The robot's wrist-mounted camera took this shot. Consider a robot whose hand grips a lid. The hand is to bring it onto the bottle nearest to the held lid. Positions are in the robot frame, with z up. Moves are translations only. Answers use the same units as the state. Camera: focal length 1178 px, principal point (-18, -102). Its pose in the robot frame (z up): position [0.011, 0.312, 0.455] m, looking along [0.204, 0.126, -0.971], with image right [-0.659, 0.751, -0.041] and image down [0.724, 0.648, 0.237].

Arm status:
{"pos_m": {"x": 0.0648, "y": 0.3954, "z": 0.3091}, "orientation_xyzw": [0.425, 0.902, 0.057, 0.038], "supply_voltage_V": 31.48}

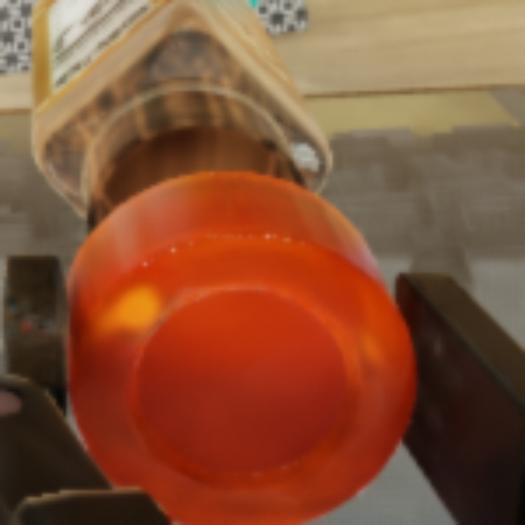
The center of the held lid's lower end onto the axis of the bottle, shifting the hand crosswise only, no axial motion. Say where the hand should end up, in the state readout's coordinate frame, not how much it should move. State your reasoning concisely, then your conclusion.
Now at {"x": 0.0648, "y": 0.3954, "z": 0.3091}
Move by {"x": 0.0021, "y": 0.0041, "z": 0.0000}
x: 0.0648 + 0.0021 = 0.0669
y: 0.3954 + 0.0041 = 0.3995
z: 0.3091 + 0.0000 = 0.3091
So: {"x": 0.0669, "y": 0.3995, "z": 0.3091}

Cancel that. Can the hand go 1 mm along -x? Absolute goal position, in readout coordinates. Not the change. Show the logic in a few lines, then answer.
Now at {"x": 0.0648, "y": 0.3954, "z": 0.3091}
Move by {"x": -0.0010, "y": 0.0000, "z": 0.0000}
x: 0.0648 - 0.0010 = 0.0638
y: 0.3954 + 0.0000 = 0.3954
z: 0.3091 + 0.0000 = 0.3091
So: {"x": 0.0638, "y": 0.3954, "z": 0.3091}
